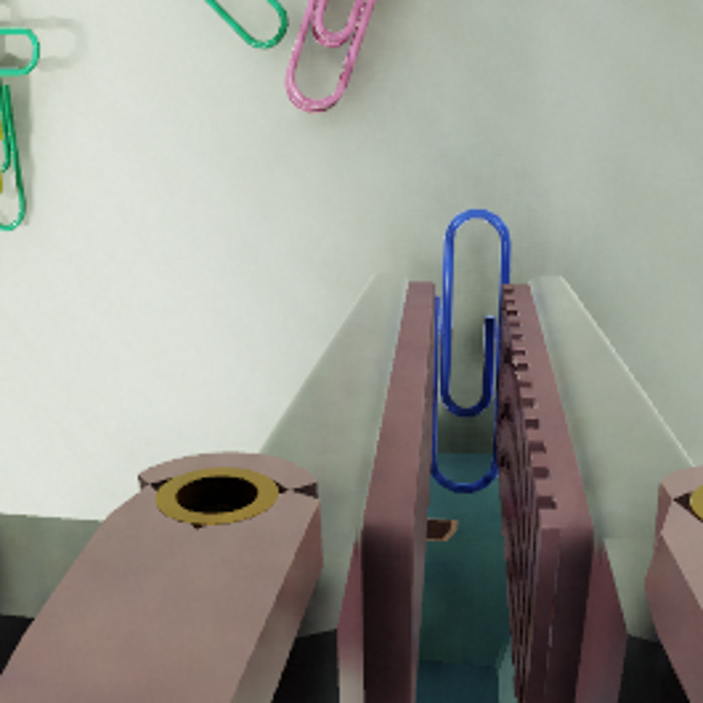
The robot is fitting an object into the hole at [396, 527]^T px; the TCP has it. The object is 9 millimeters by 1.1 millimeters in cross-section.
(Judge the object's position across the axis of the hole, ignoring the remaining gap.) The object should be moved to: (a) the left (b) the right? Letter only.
a
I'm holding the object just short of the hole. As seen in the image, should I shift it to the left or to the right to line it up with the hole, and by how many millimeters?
To the left, 8.2 mm
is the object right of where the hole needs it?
yes
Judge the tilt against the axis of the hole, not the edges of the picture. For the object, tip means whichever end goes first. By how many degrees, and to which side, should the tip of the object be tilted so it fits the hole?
4° to the right
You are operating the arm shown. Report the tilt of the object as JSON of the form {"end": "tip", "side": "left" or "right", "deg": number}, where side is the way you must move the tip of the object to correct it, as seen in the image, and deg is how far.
{"end": "tip", "side": "right", "deg": 4}
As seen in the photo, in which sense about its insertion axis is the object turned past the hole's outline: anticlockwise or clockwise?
anticlockwise
